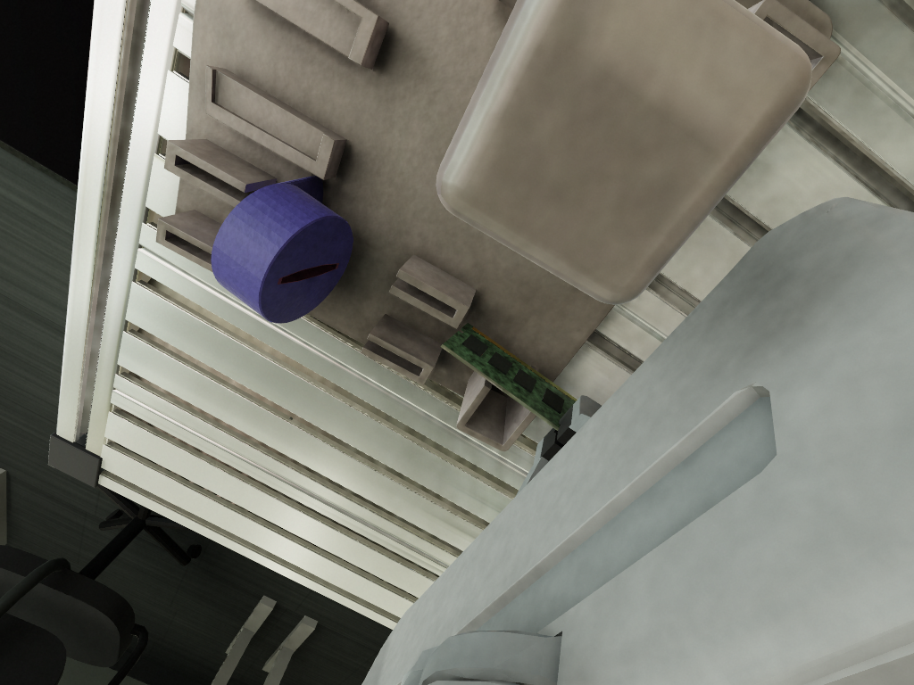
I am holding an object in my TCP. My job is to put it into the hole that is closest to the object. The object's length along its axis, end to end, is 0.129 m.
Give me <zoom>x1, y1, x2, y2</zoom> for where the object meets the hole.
<zoom>160, 70, 600, 510</zoom>
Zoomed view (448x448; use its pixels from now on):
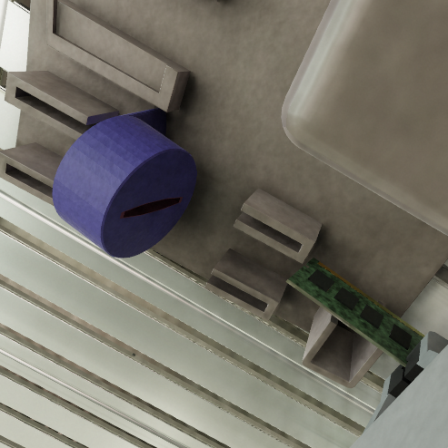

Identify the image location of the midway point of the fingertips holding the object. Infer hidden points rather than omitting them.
[424, 363]

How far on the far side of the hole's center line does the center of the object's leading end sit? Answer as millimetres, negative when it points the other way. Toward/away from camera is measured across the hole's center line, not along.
+18.7

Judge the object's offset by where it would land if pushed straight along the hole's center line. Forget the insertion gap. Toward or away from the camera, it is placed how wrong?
Too far away from the camera

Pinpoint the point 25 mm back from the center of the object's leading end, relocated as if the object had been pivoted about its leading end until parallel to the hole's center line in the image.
[347, 301]

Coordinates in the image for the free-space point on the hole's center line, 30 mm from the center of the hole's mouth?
[211, 247]

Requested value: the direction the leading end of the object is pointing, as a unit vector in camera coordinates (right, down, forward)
[-0.81, -0.58, 0.11]

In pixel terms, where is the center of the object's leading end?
[300, 268]

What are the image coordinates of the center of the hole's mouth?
[154, 206]

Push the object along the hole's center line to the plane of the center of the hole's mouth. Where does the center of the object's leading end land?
[191, 191]

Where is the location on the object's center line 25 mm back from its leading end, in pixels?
[347, 301]
